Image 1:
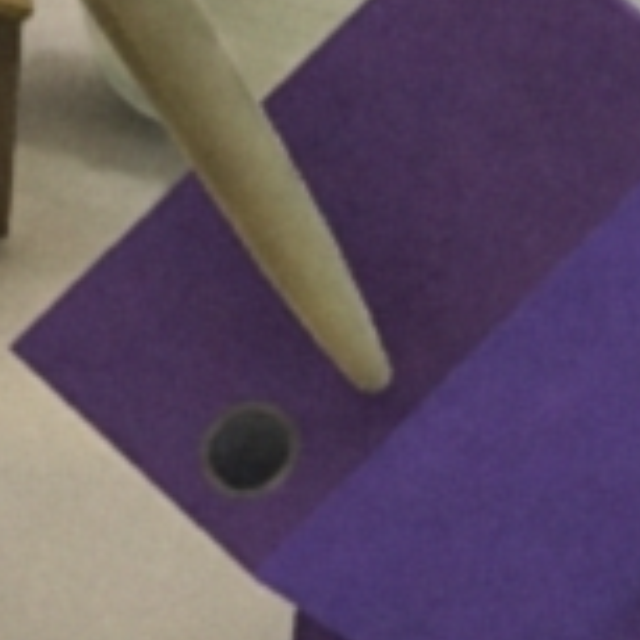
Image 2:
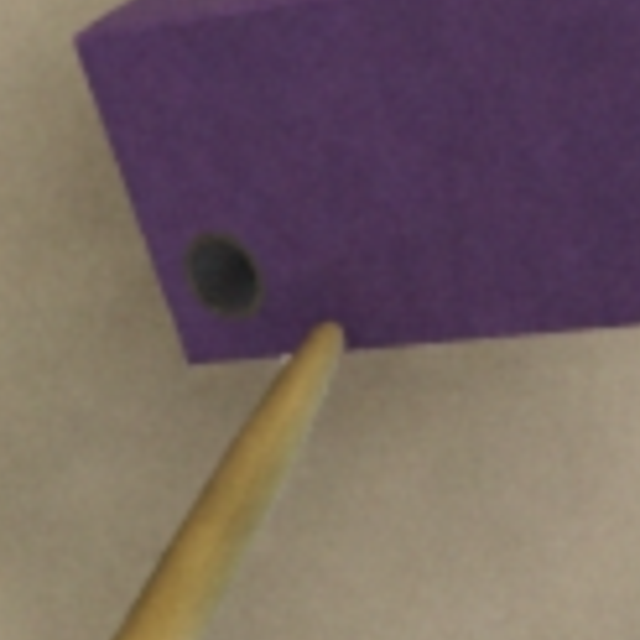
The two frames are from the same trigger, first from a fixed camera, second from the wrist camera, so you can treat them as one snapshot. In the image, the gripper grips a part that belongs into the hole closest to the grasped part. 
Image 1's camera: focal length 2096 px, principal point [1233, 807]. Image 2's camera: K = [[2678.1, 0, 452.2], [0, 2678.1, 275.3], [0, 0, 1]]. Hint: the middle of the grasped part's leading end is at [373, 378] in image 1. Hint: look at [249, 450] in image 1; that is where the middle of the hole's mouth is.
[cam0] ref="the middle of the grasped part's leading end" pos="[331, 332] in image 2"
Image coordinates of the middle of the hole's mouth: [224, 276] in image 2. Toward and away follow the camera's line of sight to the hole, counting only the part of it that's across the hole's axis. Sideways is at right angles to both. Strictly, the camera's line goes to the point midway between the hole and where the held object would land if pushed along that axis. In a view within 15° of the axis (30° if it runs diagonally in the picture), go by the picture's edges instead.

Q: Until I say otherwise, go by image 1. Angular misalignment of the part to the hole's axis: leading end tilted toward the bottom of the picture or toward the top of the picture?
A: down
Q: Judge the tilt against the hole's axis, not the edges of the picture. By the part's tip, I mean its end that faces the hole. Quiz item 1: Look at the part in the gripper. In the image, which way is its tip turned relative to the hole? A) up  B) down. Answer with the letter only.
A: B
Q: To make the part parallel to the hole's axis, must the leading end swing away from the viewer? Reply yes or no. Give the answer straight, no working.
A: no
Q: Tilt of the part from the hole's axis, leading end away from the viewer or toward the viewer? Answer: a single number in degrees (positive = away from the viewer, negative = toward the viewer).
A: +9
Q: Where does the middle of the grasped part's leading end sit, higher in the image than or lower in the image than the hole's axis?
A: higher
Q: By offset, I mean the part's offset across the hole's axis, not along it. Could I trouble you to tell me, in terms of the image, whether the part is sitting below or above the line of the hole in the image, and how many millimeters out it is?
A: Above, 8.4 mm
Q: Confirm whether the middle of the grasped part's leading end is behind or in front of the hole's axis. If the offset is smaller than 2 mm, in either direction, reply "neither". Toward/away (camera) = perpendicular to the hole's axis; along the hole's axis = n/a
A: in front
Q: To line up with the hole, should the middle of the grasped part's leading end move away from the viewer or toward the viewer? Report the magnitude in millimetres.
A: away, 4.4 mm
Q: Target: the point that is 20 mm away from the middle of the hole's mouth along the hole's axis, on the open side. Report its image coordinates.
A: [50, 299]
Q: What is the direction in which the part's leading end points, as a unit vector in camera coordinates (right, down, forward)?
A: [-0.13, 0.24, 0.96]
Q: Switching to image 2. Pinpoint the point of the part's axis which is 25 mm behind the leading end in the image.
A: [200, 564]
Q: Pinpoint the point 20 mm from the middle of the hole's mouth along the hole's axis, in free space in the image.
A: [60, 410]
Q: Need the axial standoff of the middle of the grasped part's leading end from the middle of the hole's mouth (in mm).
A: 1.9 mm
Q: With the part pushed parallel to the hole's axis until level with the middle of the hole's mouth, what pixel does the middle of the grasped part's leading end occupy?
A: [345, 320]
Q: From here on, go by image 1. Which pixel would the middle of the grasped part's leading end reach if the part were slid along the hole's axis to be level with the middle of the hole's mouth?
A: [388, 391]
